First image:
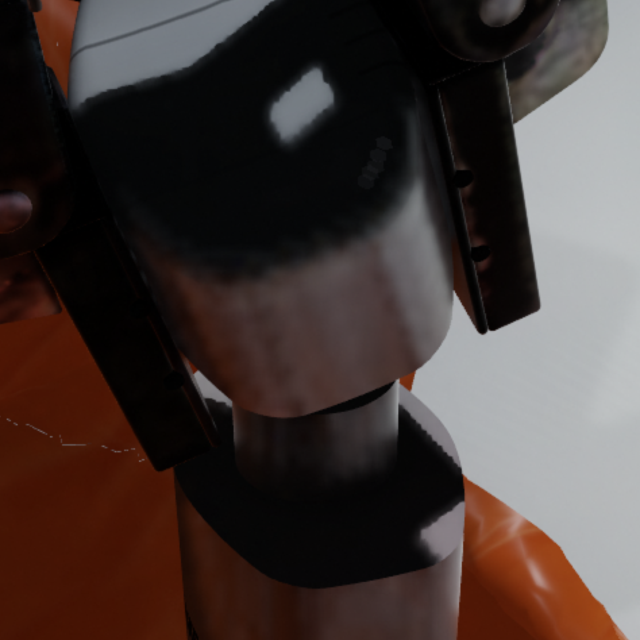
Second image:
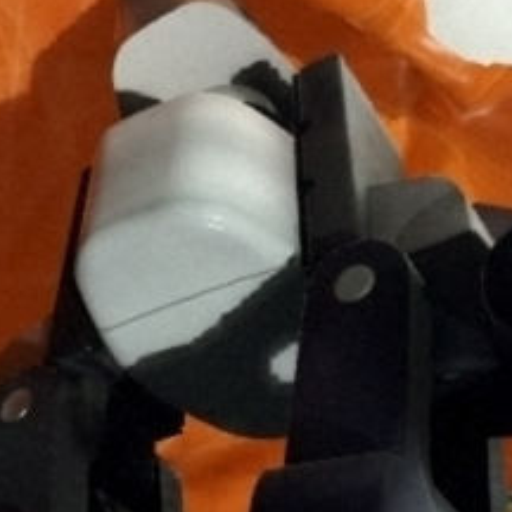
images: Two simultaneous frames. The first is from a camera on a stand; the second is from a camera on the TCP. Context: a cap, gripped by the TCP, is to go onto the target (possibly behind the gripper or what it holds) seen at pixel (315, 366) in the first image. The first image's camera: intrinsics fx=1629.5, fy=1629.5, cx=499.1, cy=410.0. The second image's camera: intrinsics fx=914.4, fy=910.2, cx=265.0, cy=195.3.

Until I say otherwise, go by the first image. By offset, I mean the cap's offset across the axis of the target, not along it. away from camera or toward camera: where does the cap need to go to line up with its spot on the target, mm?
away from camera, 3.2 mm
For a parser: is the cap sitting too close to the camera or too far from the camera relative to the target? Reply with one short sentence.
It is too close to the camera.
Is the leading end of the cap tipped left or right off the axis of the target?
Right
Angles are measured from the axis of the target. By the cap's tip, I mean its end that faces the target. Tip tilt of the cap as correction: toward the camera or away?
As correction, the tip should be tilted 21° toward the camera.
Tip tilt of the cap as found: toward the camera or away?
As found, the tip is tilted 21° away from the camera.
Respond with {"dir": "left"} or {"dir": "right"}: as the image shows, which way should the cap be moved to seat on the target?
{"dir": "right"}
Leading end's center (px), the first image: (287, 229)
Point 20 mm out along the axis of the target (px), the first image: (313, 198)
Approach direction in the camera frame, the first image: [-0.06, 0.83, 0.55]
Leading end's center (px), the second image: (236, 222)
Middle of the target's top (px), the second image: (235, 156)
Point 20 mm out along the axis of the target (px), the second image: (251, 200)
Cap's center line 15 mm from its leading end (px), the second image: (234, 305)
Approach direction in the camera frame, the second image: [-0.13, -0.34, 0.93]
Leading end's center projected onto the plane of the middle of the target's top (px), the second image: (224, 179)
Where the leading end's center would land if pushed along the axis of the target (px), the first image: (290, 382)
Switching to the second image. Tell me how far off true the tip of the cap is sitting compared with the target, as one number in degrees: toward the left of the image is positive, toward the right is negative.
-13°
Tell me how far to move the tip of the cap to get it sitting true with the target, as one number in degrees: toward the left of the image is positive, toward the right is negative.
13°
